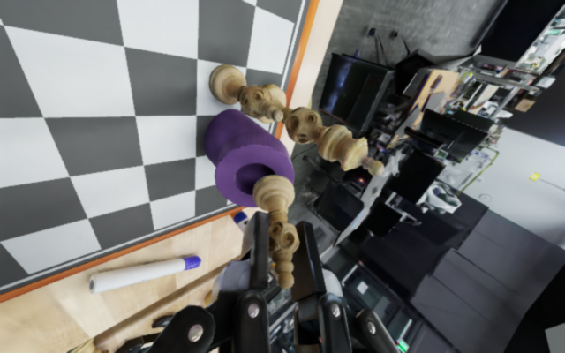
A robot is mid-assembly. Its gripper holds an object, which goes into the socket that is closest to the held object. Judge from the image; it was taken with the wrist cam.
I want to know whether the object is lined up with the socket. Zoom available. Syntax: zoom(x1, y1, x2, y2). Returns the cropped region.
zoom(180, 110, 390, 320)
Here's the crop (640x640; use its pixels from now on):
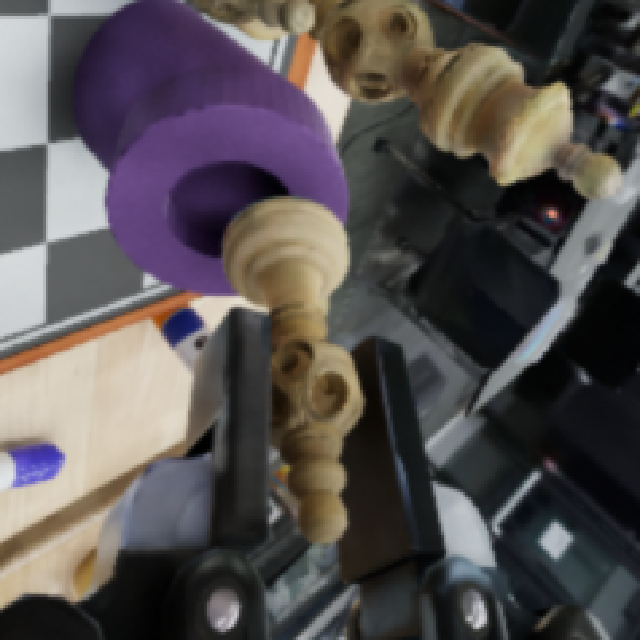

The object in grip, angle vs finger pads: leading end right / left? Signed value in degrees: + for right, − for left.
2

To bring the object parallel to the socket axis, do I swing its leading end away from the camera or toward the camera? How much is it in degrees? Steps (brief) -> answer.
Leading end at (284, 241)
50 mm back along its center line: (306, 427)
If it were straight, that would be at (309, 431)
The difference has a component of 3.9 px toward the camera
At about 3.3 px/mm, that's 3.9 / 3.3 = 1.2 mm
Its tail end leans asin(1.2 / 50) = 1° that way, so its leading end points away from the camera
Answer: toward, 1°

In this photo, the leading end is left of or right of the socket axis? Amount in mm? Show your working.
Leading end at (284, 241), socket at (230, 213)
Gap along the axis ≈ 10.2 mm
Pushed straight in, it lands at (281, 215)
Its miss has a component of 50.6 px right
Scale that way ≈ 4.0 px/mm
Offset = 50.6 / 4.0 = 12.6 mm
Answer: right, 12.6 mm
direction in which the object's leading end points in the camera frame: [-0.11, -0.58, 0.81]
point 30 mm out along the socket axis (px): (232, 301)
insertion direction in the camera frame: [-0.12, -0.60, 0.79]
